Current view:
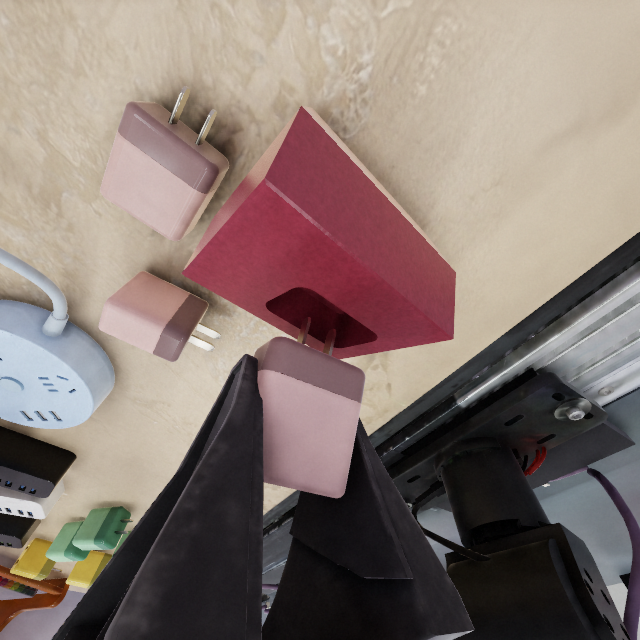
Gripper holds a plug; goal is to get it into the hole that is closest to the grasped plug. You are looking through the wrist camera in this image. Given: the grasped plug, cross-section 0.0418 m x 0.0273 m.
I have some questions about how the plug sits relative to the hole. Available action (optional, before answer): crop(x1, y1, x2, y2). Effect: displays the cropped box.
crop(150, 240, 500, 590)
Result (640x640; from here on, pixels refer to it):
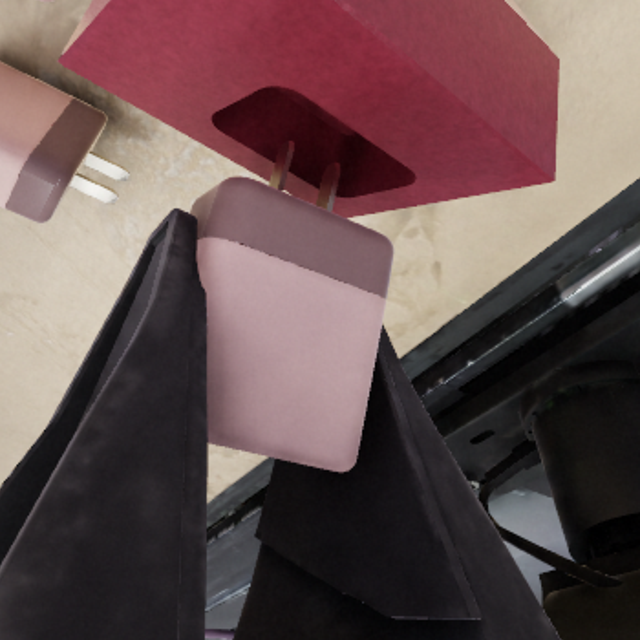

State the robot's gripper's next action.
Twist the plug 11° clockwise, as seen from its rear end. Then push it straight in.

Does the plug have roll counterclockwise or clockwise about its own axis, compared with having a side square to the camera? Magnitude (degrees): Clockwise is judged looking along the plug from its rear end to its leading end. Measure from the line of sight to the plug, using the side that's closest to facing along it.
24° clockwise

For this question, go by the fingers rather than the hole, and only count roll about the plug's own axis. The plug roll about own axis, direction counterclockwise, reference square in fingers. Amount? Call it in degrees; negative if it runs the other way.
10

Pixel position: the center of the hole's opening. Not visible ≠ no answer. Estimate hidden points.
(314, 150)

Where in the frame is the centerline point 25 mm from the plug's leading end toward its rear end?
(285, 255)

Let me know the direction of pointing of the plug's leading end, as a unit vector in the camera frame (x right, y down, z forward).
[0.22, -0.87, 0.44]

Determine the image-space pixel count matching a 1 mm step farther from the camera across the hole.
1.9

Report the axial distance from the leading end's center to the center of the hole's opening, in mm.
1.1

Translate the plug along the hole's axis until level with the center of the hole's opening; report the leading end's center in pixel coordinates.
(312, 149)

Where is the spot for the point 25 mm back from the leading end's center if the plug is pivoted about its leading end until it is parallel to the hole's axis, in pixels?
(283, 254)
